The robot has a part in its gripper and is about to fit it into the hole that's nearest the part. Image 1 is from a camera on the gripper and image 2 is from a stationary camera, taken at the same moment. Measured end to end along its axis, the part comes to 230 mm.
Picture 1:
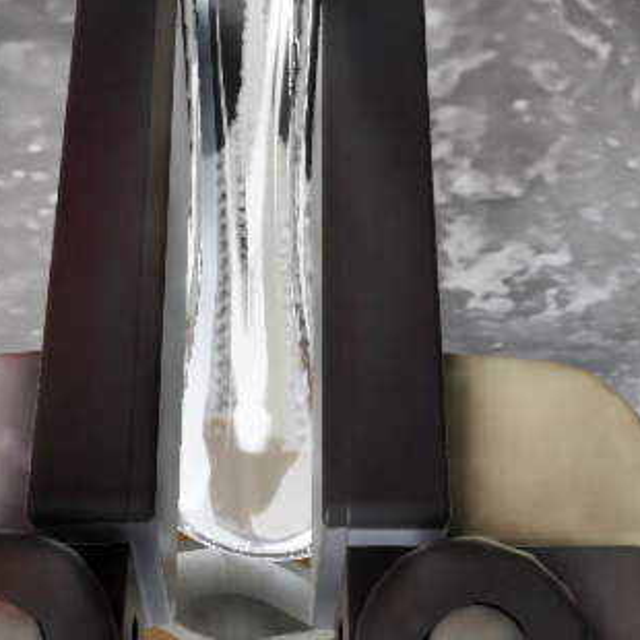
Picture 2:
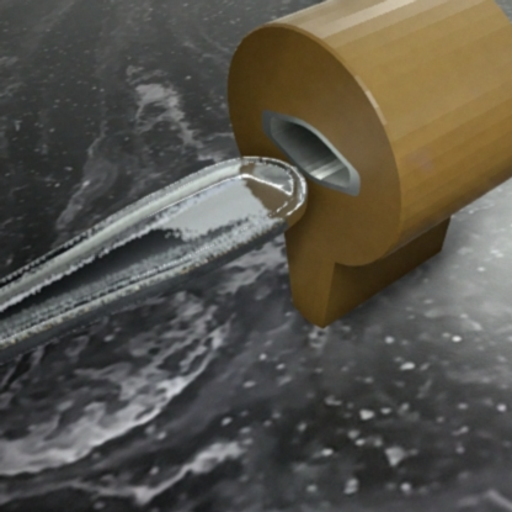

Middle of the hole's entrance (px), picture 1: (227, 593)
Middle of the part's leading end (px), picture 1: (251, 543)
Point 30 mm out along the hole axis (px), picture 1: (212, 483)
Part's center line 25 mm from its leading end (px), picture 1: (249, 446)
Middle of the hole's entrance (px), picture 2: (309, 152)
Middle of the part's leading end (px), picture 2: (296, 173)
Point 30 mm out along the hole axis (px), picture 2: (169, 221)
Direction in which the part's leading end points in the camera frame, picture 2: [0.67, -0.44, 0.60]
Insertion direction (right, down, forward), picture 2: [0.64, -0.45, 0.62]
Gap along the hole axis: 1.4 mm
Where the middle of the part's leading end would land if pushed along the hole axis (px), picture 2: (302, 170)
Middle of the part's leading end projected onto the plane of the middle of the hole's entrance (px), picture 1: (252, 547)
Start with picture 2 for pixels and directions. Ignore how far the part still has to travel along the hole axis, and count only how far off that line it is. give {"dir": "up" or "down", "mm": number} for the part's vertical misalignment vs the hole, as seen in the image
{"dir": "down", "mm": 2.4}
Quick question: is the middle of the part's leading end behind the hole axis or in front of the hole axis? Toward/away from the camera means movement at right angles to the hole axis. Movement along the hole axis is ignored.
Behind
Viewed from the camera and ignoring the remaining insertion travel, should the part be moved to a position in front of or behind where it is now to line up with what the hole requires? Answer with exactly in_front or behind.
in_front
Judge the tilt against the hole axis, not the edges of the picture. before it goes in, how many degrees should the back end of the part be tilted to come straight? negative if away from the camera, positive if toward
+2°
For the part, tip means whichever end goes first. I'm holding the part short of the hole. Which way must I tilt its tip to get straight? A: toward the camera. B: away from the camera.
B
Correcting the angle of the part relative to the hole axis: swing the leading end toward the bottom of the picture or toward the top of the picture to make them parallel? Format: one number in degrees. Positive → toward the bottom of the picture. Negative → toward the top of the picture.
-1
